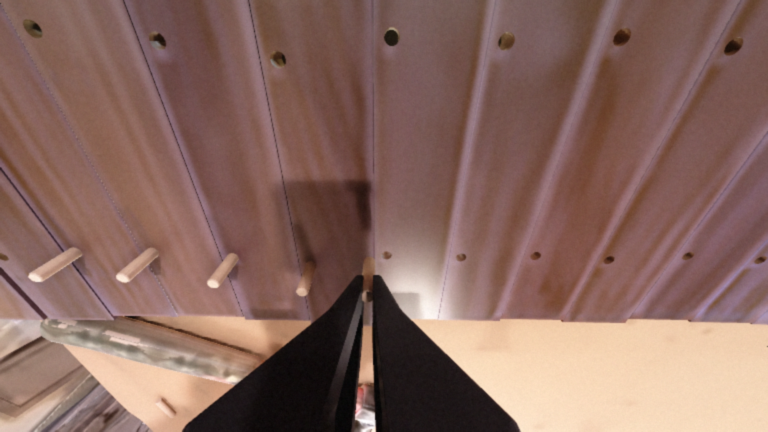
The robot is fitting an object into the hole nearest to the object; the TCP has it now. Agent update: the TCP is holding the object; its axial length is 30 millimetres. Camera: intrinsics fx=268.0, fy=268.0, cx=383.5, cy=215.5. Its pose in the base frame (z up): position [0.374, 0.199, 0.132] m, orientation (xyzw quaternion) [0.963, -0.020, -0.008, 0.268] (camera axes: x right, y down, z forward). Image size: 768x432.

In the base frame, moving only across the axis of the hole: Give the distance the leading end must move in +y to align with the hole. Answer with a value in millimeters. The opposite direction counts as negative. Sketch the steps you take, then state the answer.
Move right ≈ 8.3 mm, along [1.00, -0.08, 0.00]
Move away from the camera ≈ 3.9 mm, along [-0.08, -1.00, 0.00]
y: 8.3 × -0.08 + 3.9 × -1.0 = -4.6 mm
Answer: -4.6
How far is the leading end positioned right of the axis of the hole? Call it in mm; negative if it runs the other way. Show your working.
Leading end at x=369, y=261, hole at x=386, y=255
Gap along the axis ≈ 9.6 mm
Pushed straight in, it lands at x=370, y=248
Its miss has a component of 16.1 px left
Scale that way ≈ 1.93 px/mm
Offset = 16.1 / 1.93 = 8.3 mm
Answer: -8.3
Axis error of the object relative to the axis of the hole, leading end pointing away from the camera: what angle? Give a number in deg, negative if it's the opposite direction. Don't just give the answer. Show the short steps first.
If it were straight, the object would be seen about 41° from end-on
It's seen about 26° from end-on
Its tail end leans 41 - 26 = 15° towards the camera, so its leading end points away from the camera
Answer: 15
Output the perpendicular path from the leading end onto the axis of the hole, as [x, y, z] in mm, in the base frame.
[8.0, -4.6, 0.0]
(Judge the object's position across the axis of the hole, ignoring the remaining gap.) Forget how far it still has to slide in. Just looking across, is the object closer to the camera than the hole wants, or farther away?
closer
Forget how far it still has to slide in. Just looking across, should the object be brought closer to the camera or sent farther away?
farther away
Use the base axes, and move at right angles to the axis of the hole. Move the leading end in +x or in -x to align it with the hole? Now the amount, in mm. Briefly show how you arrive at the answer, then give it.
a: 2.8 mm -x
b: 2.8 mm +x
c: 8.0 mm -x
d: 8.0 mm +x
Move right ≈ 8.3 mm, along [1.00, -0.08, 0.00]
Move away from the camera ≈ 3.9 mm, along [-0.08, -1.00, 0.00]
x: 8.3 × 1.0 + 3.9 × -0.08 = 8.0 mm
Answer: d
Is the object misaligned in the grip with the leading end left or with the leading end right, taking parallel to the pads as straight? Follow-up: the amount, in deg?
0 deg
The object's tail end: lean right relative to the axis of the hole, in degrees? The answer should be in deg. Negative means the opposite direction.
1
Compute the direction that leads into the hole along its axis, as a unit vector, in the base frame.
[0.00, 0.00, -1.00]
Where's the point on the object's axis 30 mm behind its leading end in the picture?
x=367, y=296
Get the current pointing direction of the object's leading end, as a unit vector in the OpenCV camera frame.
[-0.02, -0.28, 0.96]
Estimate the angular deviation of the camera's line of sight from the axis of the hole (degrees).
39 deg
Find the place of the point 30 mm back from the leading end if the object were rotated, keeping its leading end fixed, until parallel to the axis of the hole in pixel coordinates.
x=365, y=312
